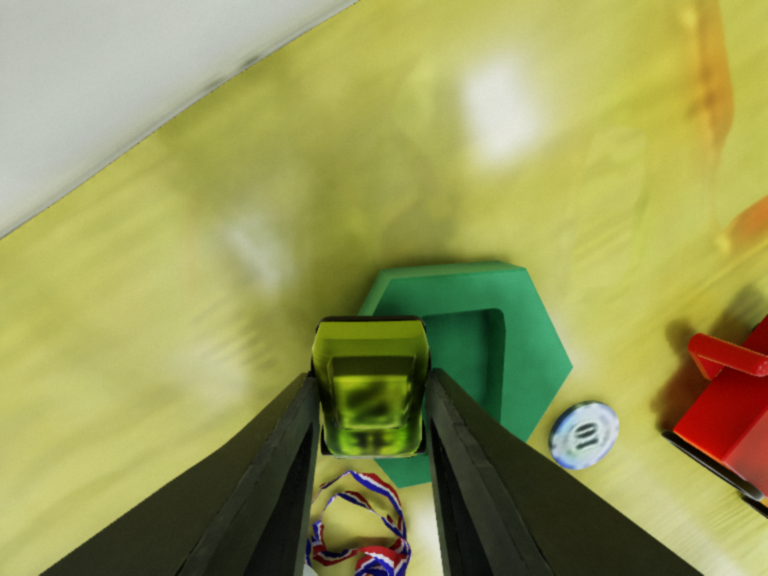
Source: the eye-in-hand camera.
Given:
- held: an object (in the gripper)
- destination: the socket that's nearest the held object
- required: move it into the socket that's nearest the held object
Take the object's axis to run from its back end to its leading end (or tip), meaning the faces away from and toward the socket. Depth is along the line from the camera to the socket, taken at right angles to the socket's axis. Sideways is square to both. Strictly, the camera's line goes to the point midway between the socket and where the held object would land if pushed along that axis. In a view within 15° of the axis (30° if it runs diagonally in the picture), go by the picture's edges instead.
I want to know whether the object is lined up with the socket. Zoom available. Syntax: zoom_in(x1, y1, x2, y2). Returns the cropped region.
zoom_in(170, 116, 630, 576)
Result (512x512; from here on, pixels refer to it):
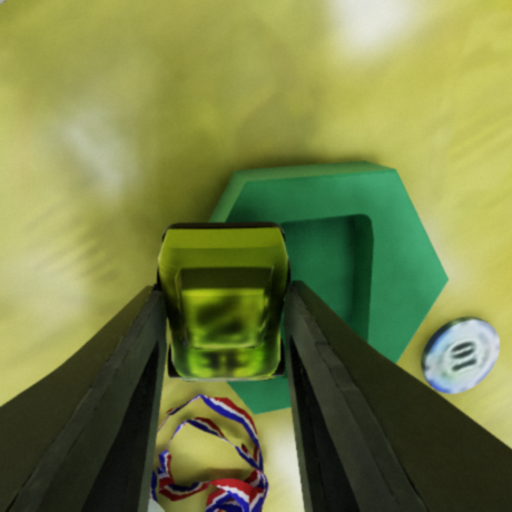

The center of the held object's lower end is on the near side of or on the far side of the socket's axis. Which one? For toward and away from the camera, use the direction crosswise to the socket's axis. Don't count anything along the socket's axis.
Near side

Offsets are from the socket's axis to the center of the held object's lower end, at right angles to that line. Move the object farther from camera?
Yes

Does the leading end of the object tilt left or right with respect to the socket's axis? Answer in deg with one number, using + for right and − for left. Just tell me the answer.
13

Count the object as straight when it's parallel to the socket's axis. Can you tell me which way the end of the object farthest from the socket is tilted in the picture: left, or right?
Left

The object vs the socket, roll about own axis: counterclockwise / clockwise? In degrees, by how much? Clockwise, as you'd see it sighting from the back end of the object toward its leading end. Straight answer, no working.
1 degree clockwise

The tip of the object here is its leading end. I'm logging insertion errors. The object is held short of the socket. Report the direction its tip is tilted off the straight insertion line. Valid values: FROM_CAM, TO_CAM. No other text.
TO_CAM

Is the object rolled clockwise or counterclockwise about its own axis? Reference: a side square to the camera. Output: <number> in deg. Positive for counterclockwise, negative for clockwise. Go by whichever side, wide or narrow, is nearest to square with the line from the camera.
2

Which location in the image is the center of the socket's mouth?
(322, 299)

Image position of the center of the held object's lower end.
(226, 304)

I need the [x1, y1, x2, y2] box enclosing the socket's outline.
[269, 212, 375, 380]

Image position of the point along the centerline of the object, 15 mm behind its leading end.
(225, 344)

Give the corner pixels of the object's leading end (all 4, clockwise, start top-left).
(159, 221), (287, 219), (279, 370), (176, 372)

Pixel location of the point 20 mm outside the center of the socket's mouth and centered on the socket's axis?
(351, 336)

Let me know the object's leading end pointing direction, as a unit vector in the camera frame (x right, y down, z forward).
[-0.02, -0.40, 0.92]

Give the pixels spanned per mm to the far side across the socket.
2.4

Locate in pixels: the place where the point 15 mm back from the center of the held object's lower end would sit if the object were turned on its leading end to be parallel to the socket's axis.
(234, 335)

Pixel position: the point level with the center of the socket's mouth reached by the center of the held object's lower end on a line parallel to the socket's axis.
(222, 290)
